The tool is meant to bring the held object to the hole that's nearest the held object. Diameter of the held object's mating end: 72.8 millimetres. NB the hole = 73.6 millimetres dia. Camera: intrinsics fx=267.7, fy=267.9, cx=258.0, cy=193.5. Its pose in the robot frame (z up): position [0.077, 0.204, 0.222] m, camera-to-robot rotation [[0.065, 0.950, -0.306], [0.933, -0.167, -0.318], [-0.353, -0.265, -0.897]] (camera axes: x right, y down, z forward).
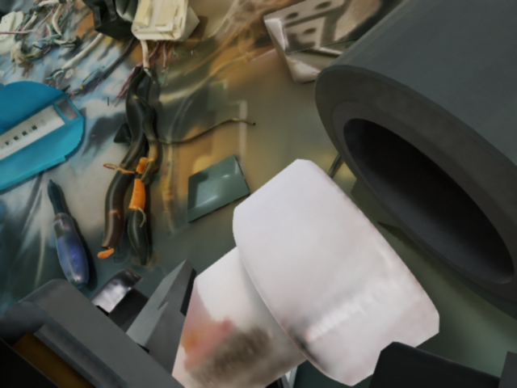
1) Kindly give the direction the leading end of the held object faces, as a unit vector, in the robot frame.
[-0.49, 0.87, 0.00]
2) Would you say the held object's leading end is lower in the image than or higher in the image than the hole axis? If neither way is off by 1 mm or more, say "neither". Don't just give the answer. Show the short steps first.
Leading end at (363, 231), hole at (409, 197)
Gap along the axis ≈ 21.1 mm
Pushed straight in, it lands at (411, 195)
Its miss has a component of 0.0 px toward the top of the picture
Scale that way ≈ 2.91 px/mm
Offset = 0.0 / 2.91 = 0.0 mm
So: neither
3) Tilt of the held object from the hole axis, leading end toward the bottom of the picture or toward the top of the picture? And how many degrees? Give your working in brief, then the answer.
Leading end at (363, 231)
50 mm back along its center line: (258, 306)
If it were straight, that would be at (260, 309)
The difference has a component of 3.3 px toward the top of the picture
At about 2.69 px/mm, that's 3.3 / 2.69 = 1.2 mm
Its tail end leans asin(1.2 / 50) = 1° that way, so its leading end points toward the bottom of the picture
So: 1 deg down
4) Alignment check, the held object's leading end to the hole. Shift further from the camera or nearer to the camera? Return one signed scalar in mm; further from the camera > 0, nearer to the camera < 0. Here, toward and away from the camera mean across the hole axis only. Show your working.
Leading end at (363, 231), hole at (409, 197)
Gap along the axis ≈ 21.1 mm
Pushed straight in, it lands at (411, 195)
Its miss has a component of 2.7 px nearer to the camera
Scale that way ≈ 0.8 px/mm
Offset = 2.7 / 0.8 = 3.4 mm
So: +3.4
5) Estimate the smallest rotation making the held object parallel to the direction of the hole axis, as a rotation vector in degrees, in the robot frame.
[0, 0, 1]
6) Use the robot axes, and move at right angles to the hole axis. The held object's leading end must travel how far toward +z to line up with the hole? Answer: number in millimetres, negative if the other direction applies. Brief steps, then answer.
Move toward the bottom of the picture ≈ 0.0 mm, along [0.86, 0.51, -0.10]
Move further from the camera ≈ 3.4 mm, along [-0.09, -0.05, -0.99]
z: 0.0 × -0.1 + 3.4 × -0.99 = -3.4 mm
So: -3.4
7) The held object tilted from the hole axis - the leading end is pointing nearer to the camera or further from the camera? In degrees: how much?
0 deg
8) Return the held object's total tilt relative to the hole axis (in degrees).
1
